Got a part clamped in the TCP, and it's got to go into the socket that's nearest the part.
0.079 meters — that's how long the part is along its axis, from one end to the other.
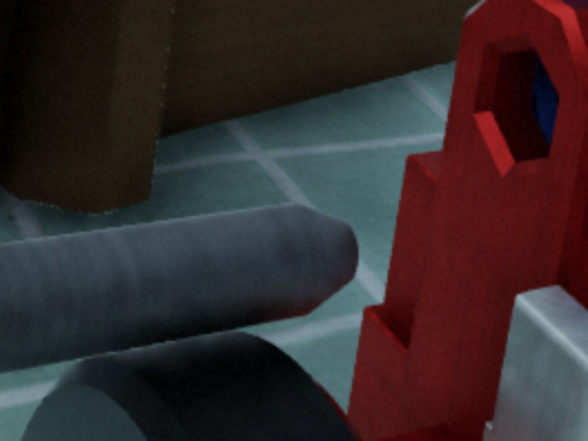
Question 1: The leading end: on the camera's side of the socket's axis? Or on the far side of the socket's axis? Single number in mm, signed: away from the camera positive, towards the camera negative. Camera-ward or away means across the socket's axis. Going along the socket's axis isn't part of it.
5
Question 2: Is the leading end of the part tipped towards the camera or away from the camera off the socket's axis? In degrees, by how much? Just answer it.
1 deg away
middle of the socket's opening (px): (514, 106)
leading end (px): (345, 250)
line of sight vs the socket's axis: 56 deg
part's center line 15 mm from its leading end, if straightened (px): (149, 285)
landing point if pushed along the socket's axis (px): (493, 224)
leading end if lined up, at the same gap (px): (365, 124)
